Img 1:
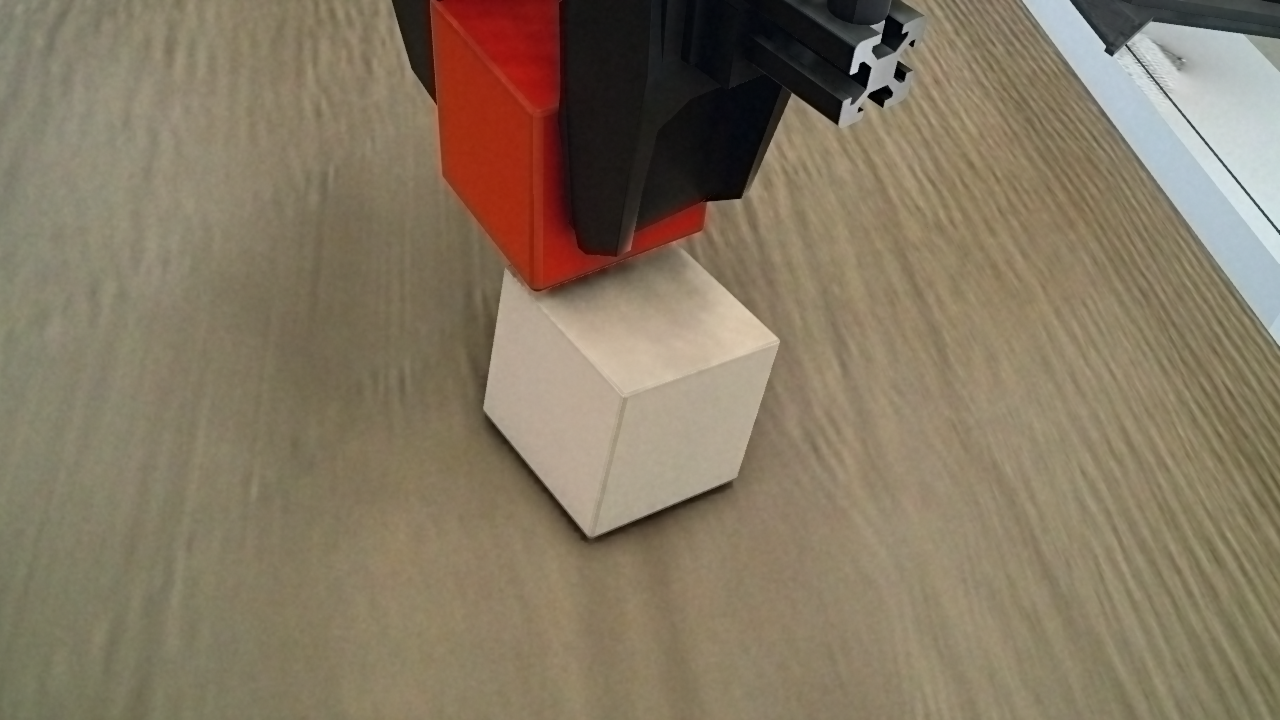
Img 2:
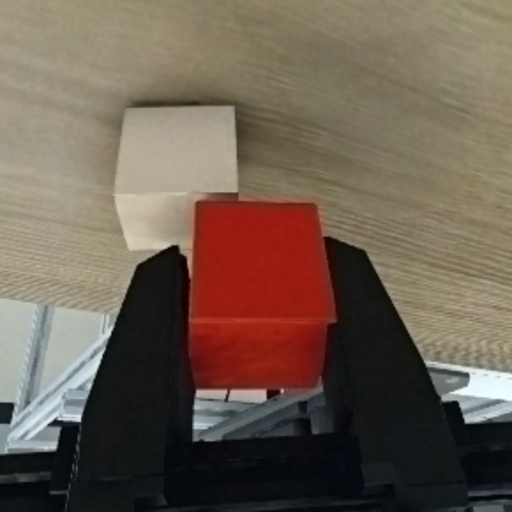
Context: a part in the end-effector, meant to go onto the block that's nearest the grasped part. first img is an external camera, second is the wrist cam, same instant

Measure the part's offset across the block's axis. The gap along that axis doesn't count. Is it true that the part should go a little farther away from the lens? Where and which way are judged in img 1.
No

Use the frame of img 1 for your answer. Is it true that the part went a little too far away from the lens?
Yes

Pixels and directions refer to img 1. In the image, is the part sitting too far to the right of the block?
No

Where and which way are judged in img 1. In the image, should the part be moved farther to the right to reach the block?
Yes

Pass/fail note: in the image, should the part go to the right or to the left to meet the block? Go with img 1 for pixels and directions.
To the right

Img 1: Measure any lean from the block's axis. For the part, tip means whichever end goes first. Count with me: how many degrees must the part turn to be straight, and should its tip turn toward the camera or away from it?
8 degrees, toward the camera.

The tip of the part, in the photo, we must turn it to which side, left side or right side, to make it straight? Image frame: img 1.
left

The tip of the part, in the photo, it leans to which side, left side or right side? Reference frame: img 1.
right

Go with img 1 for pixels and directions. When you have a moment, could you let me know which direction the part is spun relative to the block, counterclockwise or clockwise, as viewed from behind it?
Clockwise
